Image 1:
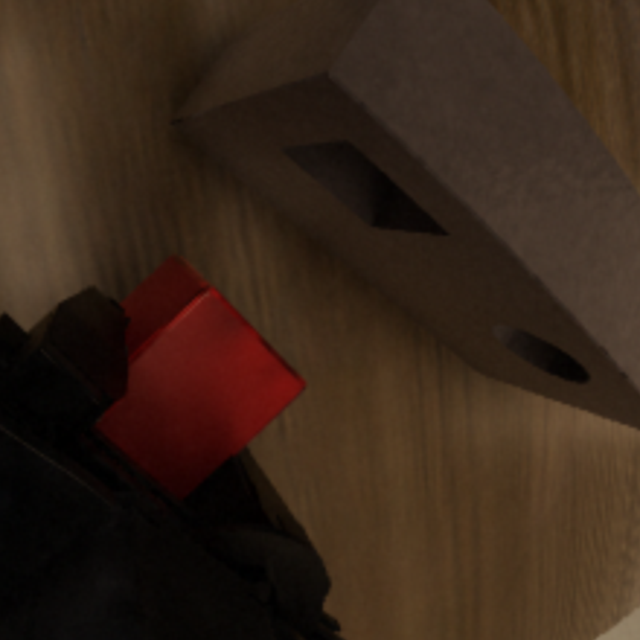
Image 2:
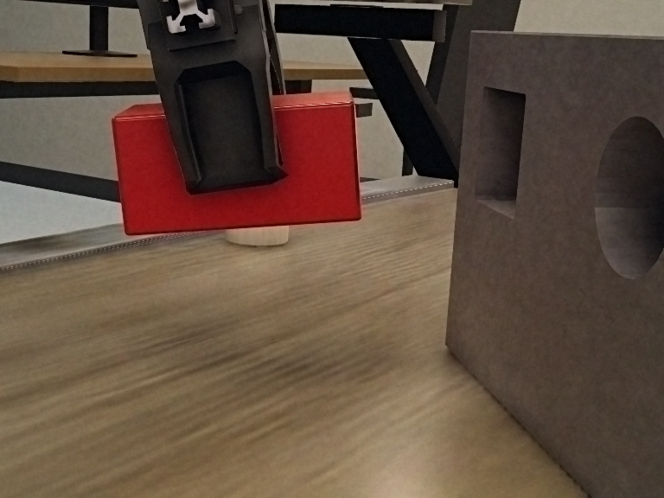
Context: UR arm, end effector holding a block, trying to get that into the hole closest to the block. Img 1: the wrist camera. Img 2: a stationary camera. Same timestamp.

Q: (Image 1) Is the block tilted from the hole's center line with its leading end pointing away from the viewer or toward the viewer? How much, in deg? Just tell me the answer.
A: 2 degrees toward
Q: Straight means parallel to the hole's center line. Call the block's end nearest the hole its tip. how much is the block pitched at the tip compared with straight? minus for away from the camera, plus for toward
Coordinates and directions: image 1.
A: +2°
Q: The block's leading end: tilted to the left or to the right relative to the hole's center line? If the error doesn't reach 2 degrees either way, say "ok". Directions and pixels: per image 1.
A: right
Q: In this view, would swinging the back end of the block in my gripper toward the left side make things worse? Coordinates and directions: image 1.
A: Yes
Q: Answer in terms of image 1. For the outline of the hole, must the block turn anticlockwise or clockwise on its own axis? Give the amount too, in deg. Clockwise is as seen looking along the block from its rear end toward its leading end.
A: 1 degree anticlockwise
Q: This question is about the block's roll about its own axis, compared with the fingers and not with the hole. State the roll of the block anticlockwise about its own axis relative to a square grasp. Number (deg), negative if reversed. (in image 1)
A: -5
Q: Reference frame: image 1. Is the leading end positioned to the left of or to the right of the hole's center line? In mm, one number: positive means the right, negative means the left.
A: -7.0
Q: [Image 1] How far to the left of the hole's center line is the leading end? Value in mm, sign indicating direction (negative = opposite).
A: +7.0
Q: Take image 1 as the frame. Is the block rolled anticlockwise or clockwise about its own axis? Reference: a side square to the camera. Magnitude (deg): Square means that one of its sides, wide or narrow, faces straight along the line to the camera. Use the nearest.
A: 24 degrees clockwise
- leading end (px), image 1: (239, 314)
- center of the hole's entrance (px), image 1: (360, 189)
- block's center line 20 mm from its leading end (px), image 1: (170, 380)
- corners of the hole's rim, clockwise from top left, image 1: (277, 148), (347, 140), (451, 236), (370, 227)
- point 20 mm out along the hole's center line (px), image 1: (312, 265)
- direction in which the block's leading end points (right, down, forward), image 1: [0.72, -0.68, 0.13]
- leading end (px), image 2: (356, 153)
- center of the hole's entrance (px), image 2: (498, 150)
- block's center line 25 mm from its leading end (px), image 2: (263, 159)
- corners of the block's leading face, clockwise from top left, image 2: (351, 89), (355, 100), (362, 221), (358, 198)
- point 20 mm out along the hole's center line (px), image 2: (426, 147)
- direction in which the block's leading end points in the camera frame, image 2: [1.00, -0.07, -0.01]
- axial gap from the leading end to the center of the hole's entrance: 37.3 mm
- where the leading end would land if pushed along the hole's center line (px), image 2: (489, 157)
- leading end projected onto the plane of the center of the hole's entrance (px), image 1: (334, 171)
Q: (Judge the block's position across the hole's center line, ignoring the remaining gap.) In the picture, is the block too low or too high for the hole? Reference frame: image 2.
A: It's too low in the picture.
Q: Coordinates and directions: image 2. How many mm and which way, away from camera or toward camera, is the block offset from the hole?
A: 6.7 mm away from the camera.
